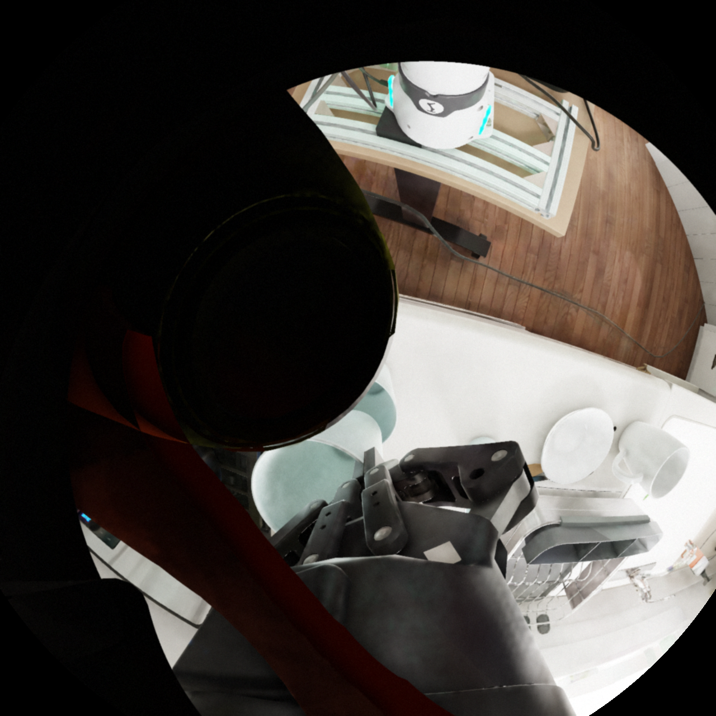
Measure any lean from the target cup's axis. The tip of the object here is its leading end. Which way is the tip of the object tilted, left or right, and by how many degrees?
Right, 4 degrees
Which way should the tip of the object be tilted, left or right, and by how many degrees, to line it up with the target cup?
Left, 4 degrees
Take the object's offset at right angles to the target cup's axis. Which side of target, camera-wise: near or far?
Far.
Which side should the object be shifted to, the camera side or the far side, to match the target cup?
The camera side, 18 mm.
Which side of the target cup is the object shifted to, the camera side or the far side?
The far side, 18 mm.
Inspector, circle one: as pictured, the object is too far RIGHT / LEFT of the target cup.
Right
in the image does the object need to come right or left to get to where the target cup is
left
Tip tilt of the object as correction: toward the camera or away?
As correction, the tip should be tilted 9° toward the camera.
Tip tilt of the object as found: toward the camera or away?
As found, the tip is tilted 9° away from the camera.
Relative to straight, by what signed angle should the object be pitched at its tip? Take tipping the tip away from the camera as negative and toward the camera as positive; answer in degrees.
+9°
